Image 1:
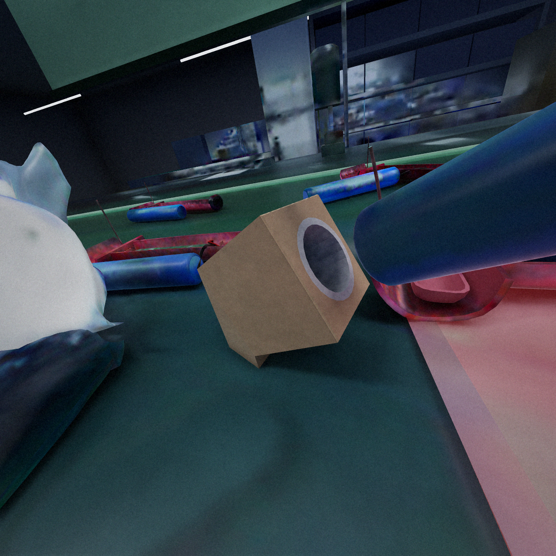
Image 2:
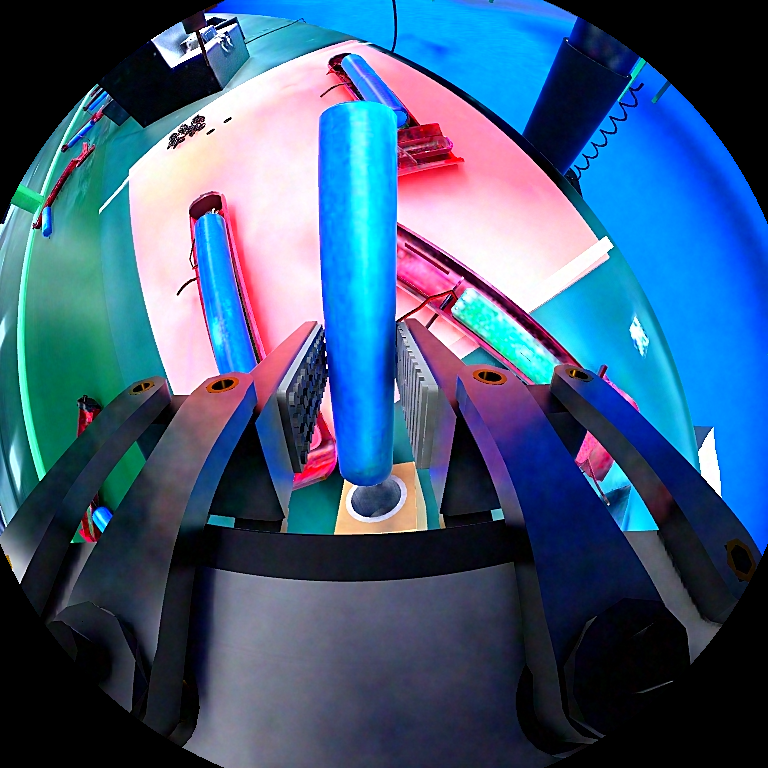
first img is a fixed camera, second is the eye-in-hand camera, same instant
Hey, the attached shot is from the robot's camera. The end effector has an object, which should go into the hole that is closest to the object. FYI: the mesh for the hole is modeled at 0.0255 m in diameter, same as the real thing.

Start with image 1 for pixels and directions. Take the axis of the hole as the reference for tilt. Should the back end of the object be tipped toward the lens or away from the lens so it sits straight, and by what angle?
Away from the lens, 14°

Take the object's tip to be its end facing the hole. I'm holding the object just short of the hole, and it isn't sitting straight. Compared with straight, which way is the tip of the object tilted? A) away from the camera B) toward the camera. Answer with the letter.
A

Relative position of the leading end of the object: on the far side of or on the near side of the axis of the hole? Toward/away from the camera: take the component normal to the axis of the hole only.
far side

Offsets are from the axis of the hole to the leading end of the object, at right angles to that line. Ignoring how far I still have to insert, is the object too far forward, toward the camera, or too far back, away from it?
It's too far back.

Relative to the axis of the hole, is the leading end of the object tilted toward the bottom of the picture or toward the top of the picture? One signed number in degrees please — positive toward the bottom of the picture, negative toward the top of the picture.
-3

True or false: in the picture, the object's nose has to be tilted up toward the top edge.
False

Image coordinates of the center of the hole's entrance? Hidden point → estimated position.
x=328, y=257

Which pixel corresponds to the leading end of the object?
x=377, y=247

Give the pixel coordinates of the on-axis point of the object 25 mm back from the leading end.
x=480, y=209

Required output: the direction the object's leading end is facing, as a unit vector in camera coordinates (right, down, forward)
[-0.51, 0.21, 0.83]

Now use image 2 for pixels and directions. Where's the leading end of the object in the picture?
x=366, y=469

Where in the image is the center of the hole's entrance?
x=375, y=496

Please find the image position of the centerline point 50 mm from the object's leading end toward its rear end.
x=361, y=373

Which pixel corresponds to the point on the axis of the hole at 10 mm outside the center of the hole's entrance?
x=370, y=483

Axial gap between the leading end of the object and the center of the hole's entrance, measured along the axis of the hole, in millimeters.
15.8 mm

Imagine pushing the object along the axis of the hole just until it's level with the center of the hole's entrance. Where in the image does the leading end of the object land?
x=375, y=490

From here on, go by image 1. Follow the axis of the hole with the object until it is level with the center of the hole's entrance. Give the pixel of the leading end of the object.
x=334, y=266

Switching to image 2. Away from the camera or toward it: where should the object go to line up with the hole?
Toward it

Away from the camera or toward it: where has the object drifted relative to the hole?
Away from it
